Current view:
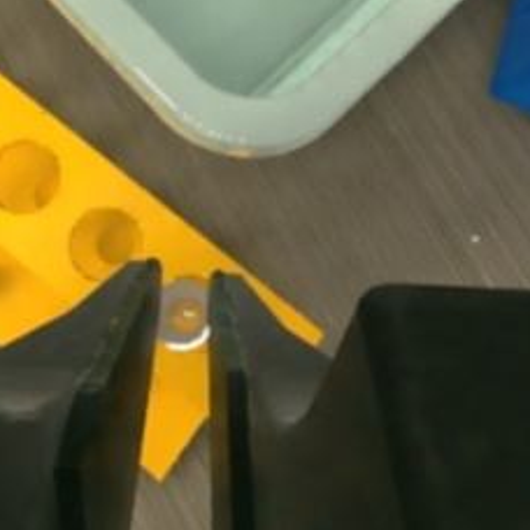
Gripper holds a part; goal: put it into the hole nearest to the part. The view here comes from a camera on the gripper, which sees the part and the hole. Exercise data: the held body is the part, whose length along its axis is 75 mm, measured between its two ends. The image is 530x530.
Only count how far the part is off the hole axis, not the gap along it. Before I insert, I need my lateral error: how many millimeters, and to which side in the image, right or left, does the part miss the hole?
2.1 mm, left

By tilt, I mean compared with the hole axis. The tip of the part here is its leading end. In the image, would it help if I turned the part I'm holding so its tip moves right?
No

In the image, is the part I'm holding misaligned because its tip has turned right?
Yes

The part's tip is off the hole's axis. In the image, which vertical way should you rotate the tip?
Up

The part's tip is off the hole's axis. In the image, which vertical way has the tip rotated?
Down

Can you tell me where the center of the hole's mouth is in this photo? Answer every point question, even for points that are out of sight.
(192, 313)

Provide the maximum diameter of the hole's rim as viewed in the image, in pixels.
79 px

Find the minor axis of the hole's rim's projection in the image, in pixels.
74 px

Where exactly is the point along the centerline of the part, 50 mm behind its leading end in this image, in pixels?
(184, 314)

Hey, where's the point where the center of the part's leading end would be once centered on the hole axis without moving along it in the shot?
(194, 316)

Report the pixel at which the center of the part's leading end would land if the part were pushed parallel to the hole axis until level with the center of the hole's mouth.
(185, 313)
